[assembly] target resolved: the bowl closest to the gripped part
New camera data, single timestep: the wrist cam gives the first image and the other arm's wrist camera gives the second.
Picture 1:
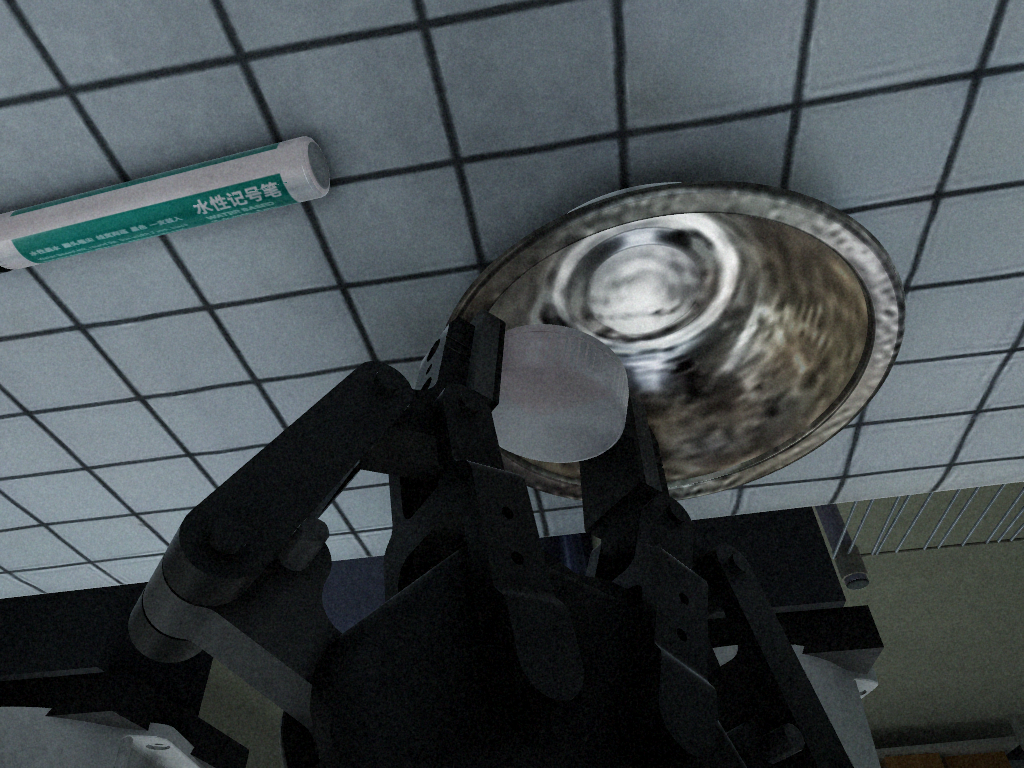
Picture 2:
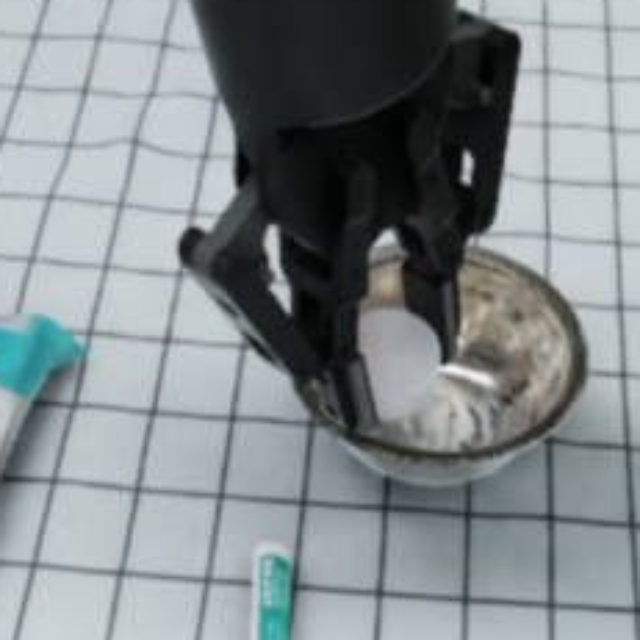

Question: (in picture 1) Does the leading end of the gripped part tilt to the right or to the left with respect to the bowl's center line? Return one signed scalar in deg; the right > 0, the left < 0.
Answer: 12
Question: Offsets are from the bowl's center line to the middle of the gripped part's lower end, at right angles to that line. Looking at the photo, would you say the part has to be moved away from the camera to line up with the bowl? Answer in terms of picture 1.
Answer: Yes
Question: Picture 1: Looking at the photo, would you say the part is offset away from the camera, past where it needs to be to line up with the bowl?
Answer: No
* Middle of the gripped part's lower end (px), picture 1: [552, 377]
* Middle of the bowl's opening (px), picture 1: [659, 384]
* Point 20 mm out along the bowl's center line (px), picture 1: [671, 437]
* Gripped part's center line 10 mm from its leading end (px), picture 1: [546, 405]
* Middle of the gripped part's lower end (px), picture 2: [388, 376]
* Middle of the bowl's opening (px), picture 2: [437, 347]
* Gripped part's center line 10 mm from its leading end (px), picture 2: [389, 360]
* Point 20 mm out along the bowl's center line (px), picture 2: [442, 306]
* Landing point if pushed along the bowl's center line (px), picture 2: [388, 396]
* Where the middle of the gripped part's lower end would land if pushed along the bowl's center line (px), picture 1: [550, 351]
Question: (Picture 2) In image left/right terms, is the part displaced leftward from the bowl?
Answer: Yes
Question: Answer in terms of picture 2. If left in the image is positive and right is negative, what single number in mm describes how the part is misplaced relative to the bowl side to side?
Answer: +20 mm
